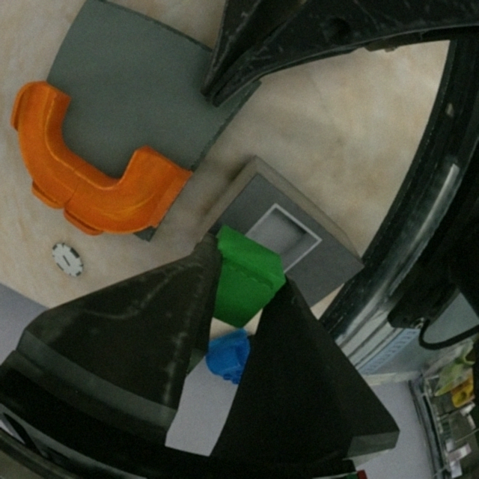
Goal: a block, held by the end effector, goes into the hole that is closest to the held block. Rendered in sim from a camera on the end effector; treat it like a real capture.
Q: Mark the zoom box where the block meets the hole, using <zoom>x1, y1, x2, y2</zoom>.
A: <zoom>110, 130, 370, 390</zoom>
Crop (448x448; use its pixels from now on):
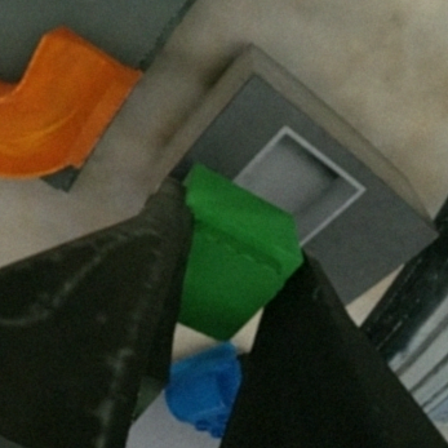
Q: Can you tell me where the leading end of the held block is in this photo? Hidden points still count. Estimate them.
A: x=214, y=232
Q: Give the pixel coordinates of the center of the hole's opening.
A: x=287, y=198
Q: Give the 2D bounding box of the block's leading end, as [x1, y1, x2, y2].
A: [141, 159, 293, 290]
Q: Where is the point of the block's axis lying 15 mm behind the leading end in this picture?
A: x=210, y=266
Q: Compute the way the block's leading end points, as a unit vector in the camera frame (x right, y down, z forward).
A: [0.04, -0.47, 0.88]
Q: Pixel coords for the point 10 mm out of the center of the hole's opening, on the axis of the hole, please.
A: x=290, y=218
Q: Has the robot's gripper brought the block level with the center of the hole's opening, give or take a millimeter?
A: No
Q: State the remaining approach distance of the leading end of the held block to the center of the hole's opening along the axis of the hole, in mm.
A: 16 mm
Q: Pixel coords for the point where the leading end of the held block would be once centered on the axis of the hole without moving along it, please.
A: x=292, y=233
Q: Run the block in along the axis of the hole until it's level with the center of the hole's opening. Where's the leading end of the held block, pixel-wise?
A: x=218, y=197
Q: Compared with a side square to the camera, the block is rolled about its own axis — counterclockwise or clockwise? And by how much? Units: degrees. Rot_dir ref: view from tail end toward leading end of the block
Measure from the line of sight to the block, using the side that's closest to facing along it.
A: 26° clockwise
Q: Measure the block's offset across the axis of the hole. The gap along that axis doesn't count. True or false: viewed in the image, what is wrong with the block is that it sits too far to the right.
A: False
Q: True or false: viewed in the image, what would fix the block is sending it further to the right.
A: True
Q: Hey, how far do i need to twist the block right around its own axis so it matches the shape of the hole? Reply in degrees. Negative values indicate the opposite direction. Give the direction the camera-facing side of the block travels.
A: 6
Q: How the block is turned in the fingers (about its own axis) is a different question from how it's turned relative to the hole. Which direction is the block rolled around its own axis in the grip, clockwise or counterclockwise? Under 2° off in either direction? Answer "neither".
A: neither
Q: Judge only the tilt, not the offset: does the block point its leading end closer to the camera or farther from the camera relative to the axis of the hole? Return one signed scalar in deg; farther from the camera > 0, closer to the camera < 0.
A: 5
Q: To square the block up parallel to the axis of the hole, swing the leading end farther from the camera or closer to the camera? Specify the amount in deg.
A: 5° closer
